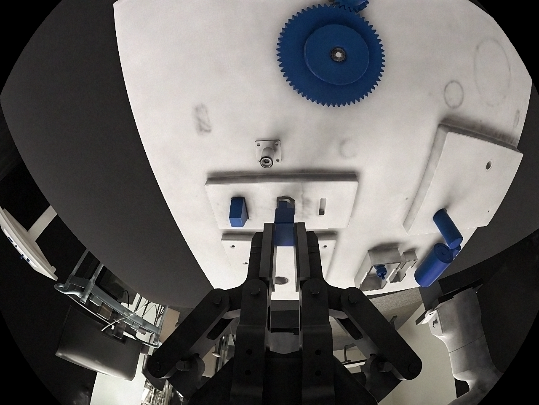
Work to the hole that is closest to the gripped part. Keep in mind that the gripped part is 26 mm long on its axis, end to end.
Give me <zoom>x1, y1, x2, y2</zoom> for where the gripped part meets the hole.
<zoom>250, 160, 350, 260</zoom>
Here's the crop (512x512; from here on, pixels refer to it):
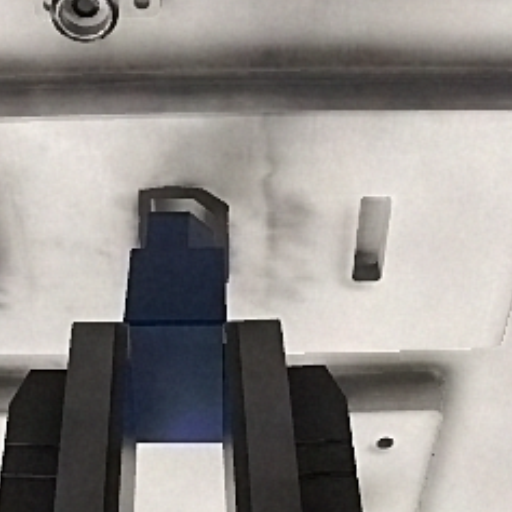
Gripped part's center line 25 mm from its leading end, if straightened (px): (180, 396)

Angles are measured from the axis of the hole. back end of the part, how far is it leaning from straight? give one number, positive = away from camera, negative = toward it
-5°

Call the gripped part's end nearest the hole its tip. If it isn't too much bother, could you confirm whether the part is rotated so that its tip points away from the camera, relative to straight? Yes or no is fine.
Yes
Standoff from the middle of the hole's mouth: 9.9 mm
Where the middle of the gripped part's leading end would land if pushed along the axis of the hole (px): (182, 218)
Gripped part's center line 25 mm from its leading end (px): (177, 384)
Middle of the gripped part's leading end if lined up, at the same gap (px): (183, 290)

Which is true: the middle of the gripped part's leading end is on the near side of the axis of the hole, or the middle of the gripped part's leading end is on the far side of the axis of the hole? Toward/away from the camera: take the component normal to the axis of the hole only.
Near side

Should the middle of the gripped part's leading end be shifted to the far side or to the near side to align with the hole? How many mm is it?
Far side, 5.4 mm
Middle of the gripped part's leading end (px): (182, 262)
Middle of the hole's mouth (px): (184, 245)
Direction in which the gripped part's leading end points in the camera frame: [0.09, -0.56, 0.82]
